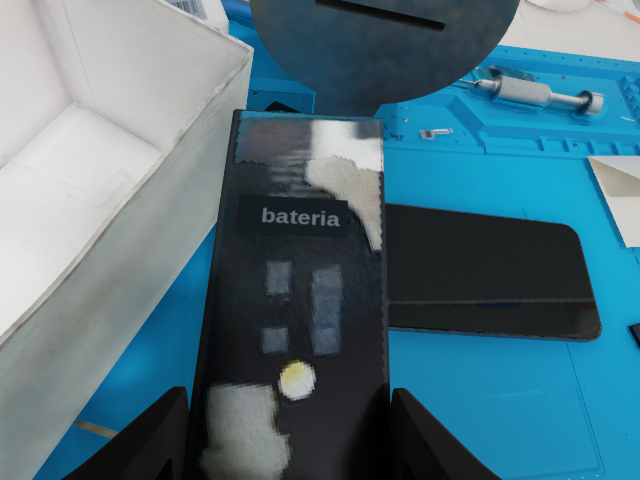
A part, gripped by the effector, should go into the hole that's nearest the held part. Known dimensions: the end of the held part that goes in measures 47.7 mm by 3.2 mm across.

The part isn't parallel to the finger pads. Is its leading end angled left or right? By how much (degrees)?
Right, 2°
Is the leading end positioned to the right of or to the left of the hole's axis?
Left
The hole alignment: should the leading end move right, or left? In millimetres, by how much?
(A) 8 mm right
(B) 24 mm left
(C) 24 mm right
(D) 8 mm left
C
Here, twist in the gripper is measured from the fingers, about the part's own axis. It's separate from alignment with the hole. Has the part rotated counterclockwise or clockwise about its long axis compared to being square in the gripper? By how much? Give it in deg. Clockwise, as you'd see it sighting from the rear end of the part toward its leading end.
Clockwise, 1°
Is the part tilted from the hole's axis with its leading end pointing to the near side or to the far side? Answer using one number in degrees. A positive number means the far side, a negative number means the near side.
-1
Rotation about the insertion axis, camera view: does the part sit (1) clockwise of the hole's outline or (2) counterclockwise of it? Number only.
2
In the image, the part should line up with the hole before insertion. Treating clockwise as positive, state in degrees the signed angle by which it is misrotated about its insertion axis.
-8°
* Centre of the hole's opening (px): (381, 14)
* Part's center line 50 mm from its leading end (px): (300, 259)
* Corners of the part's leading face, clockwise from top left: (236, 106), (380, 116), (379, 123), (237, 113)
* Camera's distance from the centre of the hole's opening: 18.4 cm
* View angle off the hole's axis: 39°
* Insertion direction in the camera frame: [0.05, -0.90, 0.42]
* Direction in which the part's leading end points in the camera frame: [0.04, -0.91, 0.41]
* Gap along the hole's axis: 46 mm
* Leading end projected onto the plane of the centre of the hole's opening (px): (316, 15)
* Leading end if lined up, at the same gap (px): (382, 114)
